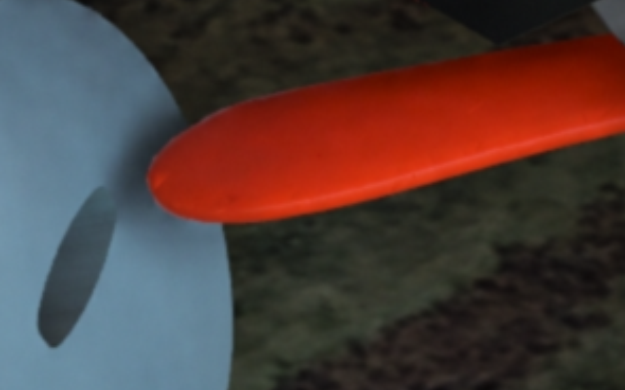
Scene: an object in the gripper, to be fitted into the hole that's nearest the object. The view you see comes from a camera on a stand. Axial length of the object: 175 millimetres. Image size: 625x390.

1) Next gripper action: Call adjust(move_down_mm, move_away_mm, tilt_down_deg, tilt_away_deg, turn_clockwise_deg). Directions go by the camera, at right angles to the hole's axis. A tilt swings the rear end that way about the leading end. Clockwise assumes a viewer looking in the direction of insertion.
adjust(8.0, -6.1, 0, -18, 0)
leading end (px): x=147, y=179
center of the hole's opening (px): x=77, y=265
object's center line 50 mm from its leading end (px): x=588, y=89
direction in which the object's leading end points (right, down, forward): [-0.93, 0.19, 0.32]

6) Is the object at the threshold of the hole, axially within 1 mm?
no
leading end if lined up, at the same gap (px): x=130, y=255
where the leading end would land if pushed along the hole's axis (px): x=94, y=190
